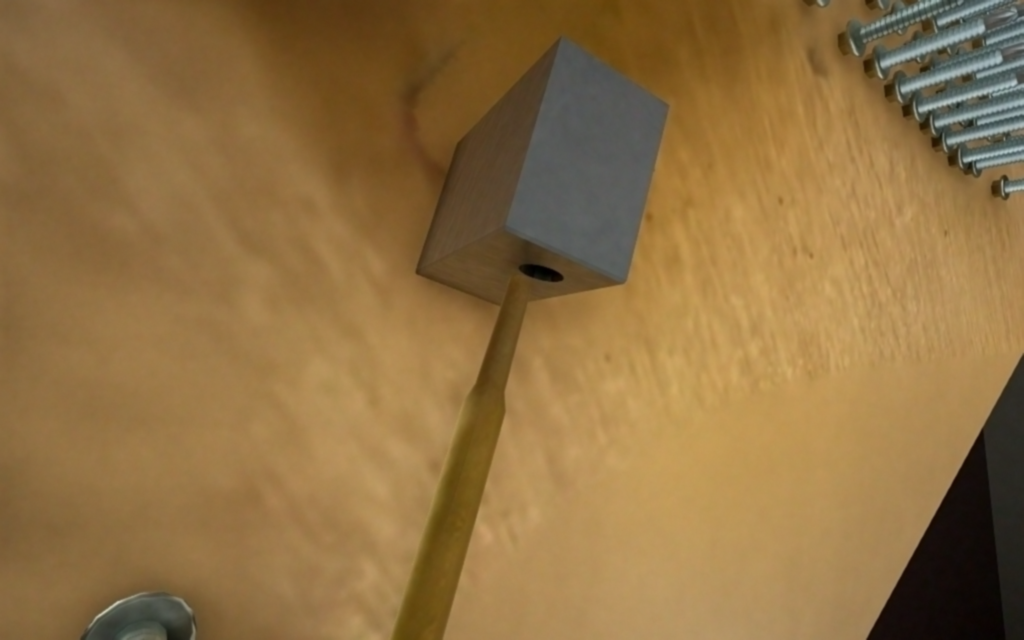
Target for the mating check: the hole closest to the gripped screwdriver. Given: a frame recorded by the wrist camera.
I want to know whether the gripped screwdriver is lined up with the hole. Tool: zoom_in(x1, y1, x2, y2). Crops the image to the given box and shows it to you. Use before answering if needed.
zoom_in(430, 210, 660, 440)
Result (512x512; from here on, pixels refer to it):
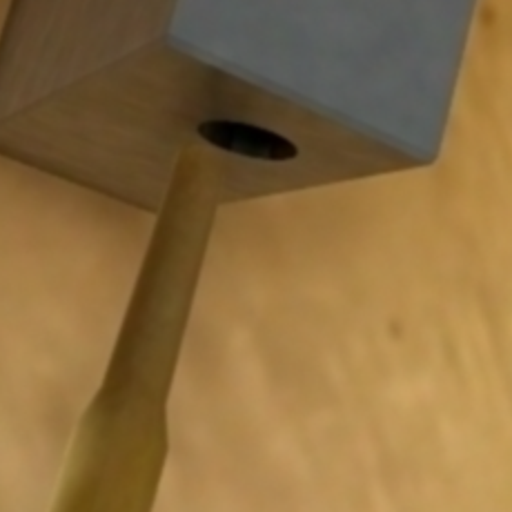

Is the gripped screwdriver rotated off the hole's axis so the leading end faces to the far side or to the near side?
far side
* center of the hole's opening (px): (247, 141)
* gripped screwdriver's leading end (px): (203, 155)
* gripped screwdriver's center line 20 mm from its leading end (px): (119, 443)
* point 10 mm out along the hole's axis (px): (208, 281)
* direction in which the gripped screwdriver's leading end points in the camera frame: [0.27, -0.92, 0.27]
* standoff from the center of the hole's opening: 2 mm
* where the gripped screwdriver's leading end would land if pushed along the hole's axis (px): (210, 130)
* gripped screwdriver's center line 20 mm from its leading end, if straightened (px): (120, 445)
